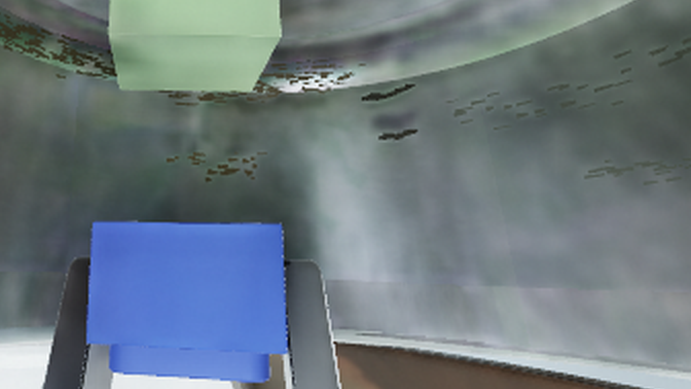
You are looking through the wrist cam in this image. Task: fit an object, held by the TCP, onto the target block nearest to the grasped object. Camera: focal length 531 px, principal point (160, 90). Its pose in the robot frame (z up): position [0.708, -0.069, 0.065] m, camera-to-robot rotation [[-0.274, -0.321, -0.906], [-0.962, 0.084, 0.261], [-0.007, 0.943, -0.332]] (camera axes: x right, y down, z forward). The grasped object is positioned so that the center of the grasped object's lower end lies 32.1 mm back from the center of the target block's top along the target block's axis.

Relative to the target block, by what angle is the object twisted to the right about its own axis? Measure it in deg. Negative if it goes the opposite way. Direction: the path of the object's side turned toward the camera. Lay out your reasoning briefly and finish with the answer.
Across its leading end, its midline runs from (115, 224) to (278, 226)
Matched to the target block, that would run from (113, 224) to (276, 227)
So it's rolled about 11° to the left
Answer: -11
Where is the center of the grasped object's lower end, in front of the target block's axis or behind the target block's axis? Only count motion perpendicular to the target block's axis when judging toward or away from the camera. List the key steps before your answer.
Leading end at (195, 225), target block at (189, 67)
Gap along the axis ≈ 32.1 mm
Pushed straight on, it lands at (193, 70)
Its miss has a component of 3.4 px away from the viewer
Scale that way ≈ 1.75 px/mm
Offset = 3.4 / 1.75 = 1.9 mm
Answer: behind
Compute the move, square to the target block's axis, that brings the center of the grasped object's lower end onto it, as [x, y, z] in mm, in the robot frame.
[2.0, 0.2, 0.0]
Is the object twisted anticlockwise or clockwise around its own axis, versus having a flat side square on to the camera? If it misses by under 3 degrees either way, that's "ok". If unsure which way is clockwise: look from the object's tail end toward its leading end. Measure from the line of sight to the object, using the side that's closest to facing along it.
anticlockwise
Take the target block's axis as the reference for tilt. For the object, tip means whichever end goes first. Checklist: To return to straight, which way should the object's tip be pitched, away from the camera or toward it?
The tip should be pitched 3° away from the camera.
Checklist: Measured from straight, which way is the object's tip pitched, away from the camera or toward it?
The tip is pitched 3° toward the camera.
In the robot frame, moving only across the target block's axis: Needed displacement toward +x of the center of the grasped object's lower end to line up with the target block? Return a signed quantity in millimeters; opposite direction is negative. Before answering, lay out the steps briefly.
Move to the right ≈ -0.7 mm, along [-0.22, -0.98, 0.00]
Move away from the viewer ≈ -1.9 mm, along [-0.98, 0.22, 0.00]
x: -0.7 × -0.22 + -1.9 × -0.98 = 2.0 mm
Answer: 2.0
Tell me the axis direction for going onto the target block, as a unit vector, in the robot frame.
[0.00, 0.00, -1.00]
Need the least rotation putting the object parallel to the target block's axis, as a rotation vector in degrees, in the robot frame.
[2, 3, 0]
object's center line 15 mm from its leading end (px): (195, 309)
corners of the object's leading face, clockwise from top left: (91, 221), (282, 223), (276, 229), (133, 227)
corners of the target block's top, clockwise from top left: (107, 33), (283, 35), (252, 93), (118, 91)
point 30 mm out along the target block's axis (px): (191, 213)
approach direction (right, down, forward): [0.01, -0.94, 0.33]
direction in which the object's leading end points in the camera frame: [0.02, -0.96, 0.28]
